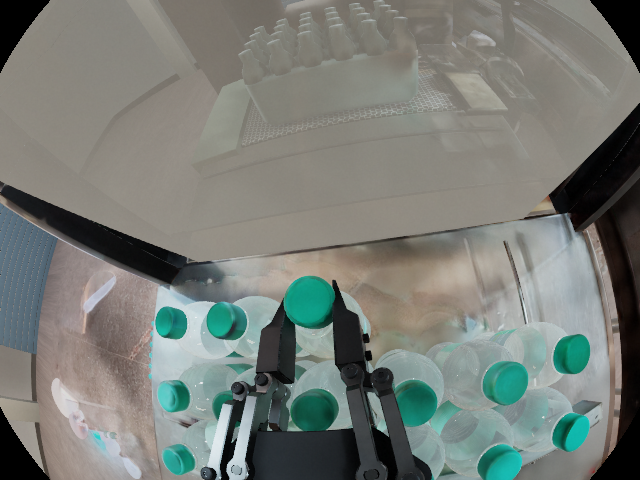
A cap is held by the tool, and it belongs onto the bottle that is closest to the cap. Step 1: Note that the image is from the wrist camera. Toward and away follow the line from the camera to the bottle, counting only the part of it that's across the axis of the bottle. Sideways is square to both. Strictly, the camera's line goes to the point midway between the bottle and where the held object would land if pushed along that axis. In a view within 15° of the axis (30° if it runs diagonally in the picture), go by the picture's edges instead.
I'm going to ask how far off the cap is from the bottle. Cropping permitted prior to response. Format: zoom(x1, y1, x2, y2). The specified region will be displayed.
zoom(270, 270, 370, 370)
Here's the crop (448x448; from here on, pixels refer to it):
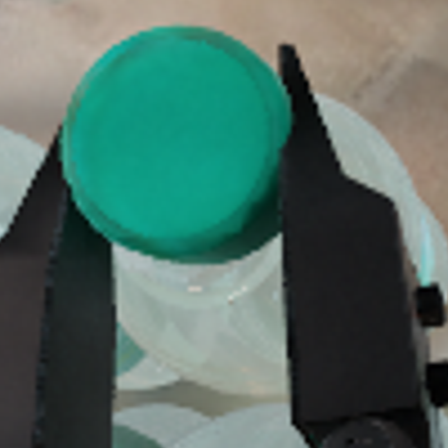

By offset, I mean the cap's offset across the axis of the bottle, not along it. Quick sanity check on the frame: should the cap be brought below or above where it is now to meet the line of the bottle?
Below

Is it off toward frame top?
Yes

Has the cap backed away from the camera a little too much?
No

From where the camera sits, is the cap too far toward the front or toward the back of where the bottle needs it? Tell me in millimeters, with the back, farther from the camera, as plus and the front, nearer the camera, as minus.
-6.5 mm

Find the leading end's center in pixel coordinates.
(204, 157)

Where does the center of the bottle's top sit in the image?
(169, 202)

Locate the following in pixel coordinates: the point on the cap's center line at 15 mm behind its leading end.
(174, 140)

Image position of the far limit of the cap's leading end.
(113, 111)

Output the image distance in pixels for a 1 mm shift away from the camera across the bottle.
6.2

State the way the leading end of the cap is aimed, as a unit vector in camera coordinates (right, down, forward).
[0.24, 0.39, 0.89]

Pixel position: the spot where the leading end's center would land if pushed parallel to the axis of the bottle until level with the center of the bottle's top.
(230, 173)
